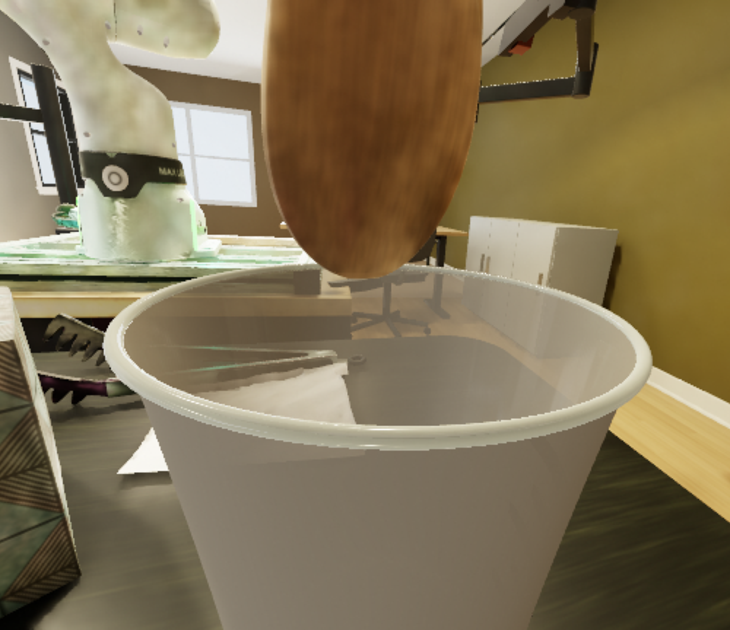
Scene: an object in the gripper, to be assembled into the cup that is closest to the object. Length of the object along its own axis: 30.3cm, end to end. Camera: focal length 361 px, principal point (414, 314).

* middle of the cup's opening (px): (394, 299)
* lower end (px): (359, 277)
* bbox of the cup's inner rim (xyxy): [123, 263, 638, 421]
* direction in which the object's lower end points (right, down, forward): [-0.12, 0.94, 0.33]
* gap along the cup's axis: 1.7 mm
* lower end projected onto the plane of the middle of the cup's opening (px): (359, 284)
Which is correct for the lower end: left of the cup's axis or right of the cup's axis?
left
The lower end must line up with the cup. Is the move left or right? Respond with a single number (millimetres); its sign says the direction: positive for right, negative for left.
8.4
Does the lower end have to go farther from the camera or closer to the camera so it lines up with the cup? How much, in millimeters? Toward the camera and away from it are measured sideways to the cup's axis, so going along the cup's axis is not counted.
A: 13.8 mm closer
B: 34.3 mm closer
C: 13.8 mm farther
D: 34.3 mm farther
A
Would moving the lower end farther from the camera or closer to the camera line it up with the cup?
closer
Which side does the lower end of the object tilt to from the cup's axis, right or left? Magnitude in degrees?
left, 3°
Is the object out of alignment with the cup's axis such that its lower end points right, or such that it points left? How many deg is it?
left, 3°
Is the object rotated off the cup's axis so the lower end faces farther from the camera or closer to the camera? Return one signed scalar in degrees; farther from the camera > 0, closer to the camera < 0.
2
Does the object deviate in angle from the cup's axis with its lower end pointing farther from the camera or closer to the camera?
farther
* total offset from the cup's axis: 16.2 mm
